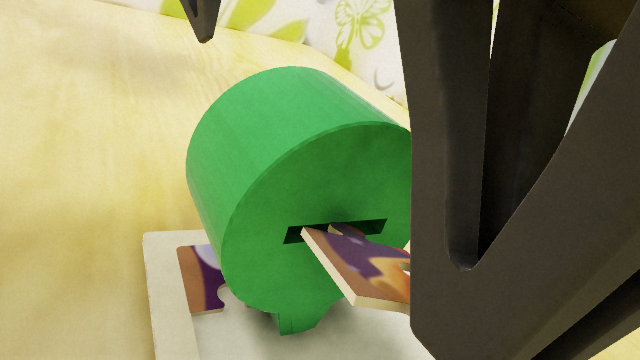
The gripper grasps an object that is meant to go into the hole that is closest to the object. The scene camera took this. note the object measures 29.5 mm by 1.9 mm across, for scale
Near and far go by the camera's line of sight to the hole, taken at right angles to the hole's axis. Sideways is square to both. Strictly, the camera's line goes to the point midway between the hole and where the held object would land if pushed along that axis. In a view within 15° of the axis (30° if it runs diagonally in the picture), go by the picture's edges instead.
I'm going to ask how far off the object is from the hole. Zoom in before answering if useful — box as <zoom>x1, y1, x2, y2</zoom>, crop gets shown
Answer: <zoom>220, 140, 440, 360</zoom>
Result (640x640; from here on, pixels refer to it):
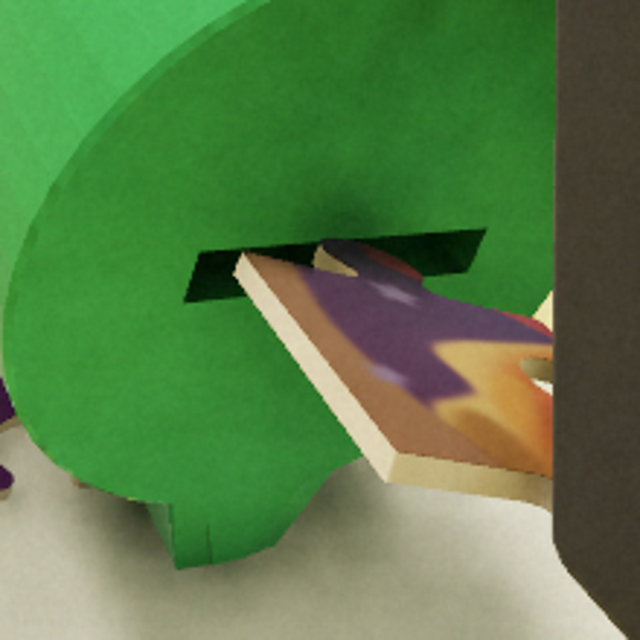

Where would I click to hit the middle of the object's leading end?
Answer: (347,250)

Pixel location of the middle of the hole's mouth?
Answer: (346,263)

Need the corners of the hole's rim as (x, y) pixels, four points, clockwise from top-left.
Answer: (199,251), (487,227), (467,272), (182,303)

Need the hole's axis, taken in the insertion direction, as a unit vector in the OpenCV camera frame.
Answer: [-0.46, -0.54, 0.71]

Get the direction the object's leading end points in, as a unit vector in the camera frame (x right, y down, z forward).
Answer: [-0.33, -0.27, 0.90]

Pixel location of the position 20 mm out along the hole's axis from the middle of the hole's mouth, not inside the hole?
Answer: (465,414)

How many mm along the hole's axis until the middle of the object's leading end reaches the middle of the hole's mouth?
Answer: 1.5 mm

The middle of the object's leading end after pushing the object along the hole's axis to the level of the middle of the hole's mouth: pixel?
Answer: (339,240)

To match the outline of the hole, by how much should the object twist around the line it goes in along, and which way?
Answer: Anticlockwise, 10.6°.

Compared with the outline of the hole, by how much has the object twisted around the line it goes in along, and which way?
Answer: Clockwise, 10.6°.

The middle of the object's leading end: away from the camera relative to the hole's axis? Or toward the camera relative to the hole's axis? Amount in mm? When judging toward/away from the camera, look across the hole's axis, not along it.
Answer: toward, 3.3 mm

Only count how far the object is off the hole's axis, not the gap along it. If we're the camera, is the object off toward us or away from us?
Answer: toward us

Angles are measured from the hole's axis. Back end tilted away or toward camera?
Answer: toward
